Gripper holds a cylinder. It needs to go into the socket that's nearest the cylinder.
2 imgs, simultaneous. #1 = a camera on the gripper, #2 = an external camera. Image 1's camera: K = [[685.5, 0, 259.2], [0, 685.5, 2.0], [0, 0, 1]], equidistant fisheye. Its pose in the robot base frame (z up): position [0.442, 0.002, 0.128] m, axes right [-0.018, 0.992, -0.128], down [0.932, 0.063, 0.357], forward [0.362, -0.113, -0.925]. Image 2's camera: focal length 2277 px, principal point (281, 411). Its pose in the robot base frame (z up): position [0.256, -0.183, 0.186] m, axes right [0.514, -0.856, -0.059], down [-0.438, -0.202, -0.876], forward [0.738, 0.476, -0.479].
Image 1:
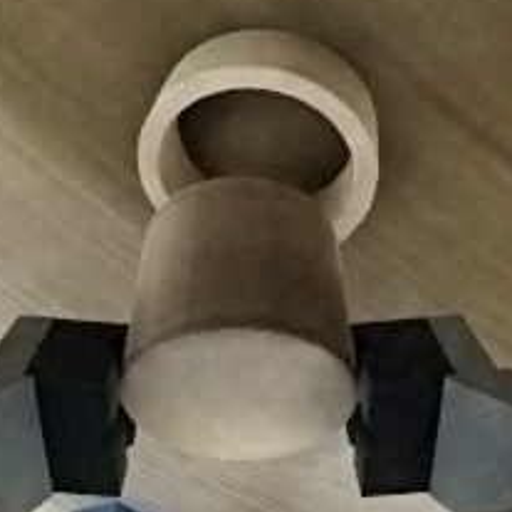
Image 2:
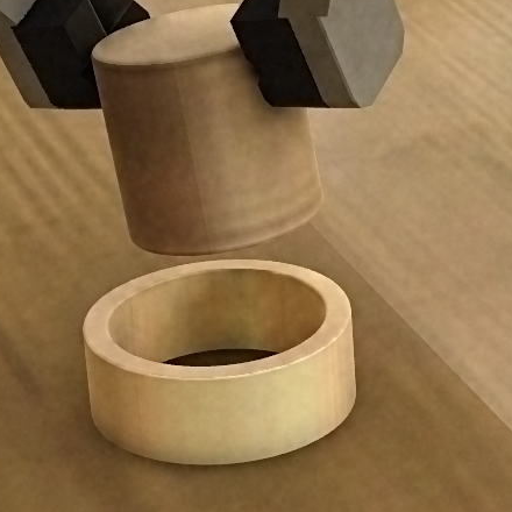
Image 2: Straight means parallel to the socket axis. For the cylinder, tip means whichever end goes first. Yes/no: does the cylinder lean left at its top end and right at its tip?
yes

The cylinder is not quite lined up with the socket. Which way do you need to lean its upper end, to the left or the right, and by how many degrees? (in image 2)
To the right, 6°

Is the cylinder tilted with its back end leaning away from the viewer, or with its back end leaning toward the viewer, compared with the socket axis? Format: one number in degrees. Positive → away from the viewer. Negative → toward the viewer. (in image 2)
5

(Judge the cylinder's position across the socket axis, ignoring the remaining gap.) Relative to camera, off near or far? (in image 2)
Far

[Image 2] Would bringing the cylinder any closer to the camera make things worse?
No
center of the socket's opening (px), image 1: (255, 175)
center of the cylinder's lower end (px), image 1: (241, 249)
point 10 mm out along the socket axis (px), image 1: (246, 213)
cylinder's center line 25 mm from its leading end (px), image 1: (239, 380)
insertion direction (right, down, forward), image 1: [0.13, -0.36, 0.93]
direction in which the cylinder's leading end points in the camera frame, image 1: [-0.01, -0.37, 0.93]
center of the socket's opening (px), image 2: (217, 316)
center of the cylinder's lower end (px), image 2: (227, 221)
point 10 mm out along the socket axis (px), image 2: (212, 255)
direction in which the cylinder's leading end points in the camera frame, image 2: [0.17, 0.90, 0.40]
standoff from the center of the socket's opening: 14 mm
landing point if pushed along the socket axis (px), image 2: (233, 305)
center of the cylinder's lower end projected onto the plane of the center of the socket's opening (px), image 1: (253, 195)
